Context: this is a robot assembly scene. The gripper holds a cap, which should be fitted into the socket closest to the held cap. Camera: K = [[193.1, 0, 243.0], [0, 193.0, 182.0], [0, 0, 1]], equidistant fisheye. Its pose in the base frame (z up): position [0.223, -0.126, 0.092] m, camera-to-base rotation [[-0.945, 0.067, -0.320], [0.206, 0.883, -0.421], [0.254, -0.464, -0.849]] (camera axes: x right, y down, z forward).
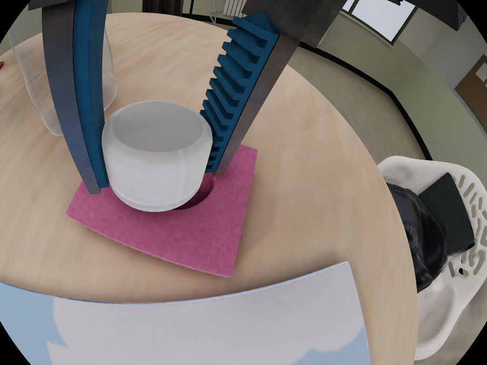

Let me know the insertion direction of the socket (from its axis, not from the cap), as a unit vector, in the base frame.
[0.00, 0.00, -1.00]
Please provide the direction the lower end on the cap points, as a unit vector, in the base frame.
[0.14, 0.22, -0.96]
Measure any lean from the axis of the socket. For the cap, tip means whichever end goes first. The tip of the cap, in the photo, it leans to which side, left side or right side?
left
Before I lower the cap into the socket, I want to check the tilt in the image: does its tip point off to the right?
No
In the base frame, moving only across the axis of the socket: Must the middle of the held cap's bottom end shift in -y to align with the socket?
yes
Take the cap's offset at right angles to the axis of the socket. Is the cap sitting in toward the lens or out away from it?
in
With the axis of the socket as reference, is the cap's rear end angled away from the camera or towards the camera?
away
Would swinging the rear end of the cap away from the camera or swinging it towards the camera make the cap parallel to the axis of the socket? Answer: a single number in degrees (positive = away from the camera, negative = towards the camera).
-12
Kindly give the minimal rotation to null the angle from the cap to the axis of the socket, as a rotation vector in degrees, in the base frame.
[-13, 8, 0]
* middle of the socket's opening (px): [176, 171]
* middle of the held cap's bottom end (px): [155, 175]
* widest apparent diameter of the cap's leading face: 87 px
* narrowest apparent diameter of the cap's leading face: 67 px
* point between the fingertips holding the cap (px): [155, 162]
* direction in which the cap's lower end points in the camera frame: [-0.33, 0.65, 0.68]
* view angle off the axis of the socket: 31°
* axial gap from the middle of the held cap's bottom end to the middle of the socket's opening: 12 mm
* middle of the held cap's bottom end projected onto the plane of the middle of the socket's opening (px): [159, 190]
